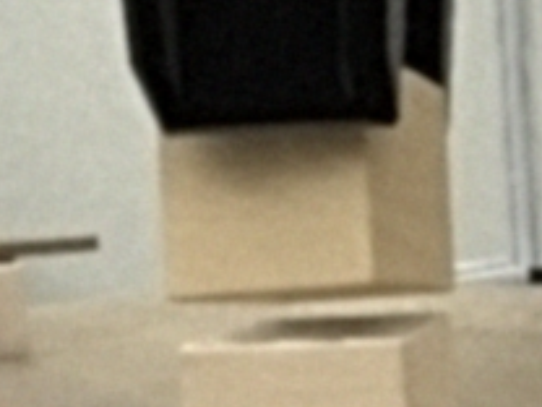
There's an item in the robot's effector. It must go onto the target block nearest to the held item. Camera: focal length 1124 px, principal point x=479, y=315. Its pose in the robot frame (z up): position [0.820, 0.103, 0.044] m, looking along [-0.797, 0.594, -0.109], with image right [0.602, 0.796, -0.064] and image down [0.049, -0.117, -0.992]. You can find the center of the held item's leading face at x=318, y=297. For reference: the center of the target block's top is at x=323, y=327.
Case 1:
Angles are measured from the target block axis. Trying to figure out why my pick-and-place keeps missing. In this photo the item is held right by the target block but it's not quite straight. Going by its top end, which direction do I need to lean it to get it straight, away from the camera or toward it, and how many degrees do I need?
Toward the camera, 7°

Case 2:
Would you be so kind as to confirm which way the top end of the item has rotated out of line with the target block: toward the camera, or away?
Away

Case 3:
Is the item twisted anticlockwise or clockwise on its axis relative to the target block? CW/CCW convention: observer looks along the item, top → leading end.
Clockwise

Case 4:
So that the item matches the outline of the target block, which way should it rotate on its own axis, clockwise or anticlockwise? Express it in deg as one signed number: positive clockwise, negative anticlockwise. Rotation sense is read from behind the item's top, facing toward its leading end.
-8

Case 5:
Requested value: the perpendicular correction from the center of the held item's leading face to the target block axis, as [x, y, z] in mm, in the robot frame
[0.1, 0.4, 0.0]

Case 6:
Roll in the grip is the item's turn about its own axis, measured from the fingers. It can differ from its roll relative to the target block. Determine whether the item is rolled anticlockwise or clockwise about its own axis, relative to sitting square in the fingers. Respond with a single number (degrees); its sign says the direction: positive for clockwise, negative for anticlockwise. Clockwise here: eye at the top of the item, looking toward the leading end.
12

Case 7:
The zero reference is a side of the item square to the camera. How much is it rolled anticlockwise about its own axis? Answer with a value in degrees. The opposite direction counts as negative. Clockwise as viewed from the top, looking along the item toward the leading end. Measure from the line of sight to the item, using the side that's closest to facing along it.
-27

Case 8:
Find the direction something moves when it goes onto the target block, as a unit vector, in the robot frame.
[0.00, 0.00, -1.00]

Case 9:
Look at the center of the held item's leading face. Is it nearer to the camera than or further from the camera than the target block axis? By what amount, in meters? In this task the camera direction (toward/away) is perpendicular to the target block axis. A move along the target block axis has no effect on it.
Hard to tell from this view: probably between 0.0050 m nearer and 0.0080 m further. A closer look or another angle would help.

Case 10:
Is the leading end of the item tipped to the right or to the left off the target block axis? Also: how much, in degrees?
Left, 2 degrees

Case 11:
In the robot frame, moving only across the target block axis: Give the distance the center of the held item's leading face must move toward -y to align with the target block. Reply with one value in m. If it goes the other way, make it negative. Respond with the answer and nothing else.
-0.0004
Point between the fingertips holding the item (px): x=320, y=154
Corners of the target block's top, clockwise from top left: x=174, y=347, x=260, y=318, x=451, y=310, x=403, y=338
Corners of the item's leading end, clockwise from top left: x=162, y=302, x=372, y=287, x=457, y=293, x=276, y=305
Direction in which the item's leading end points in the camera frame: [0.05, 1.00, -0.02]
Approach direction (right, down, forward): [0.06, 0.99, 0.11]
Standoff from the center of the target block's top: 0.0040 m
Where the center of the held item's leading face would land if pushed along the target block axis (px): x=321, y=327
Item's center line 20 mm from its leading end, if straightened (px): x=306, y=141
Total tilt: 8 degrees
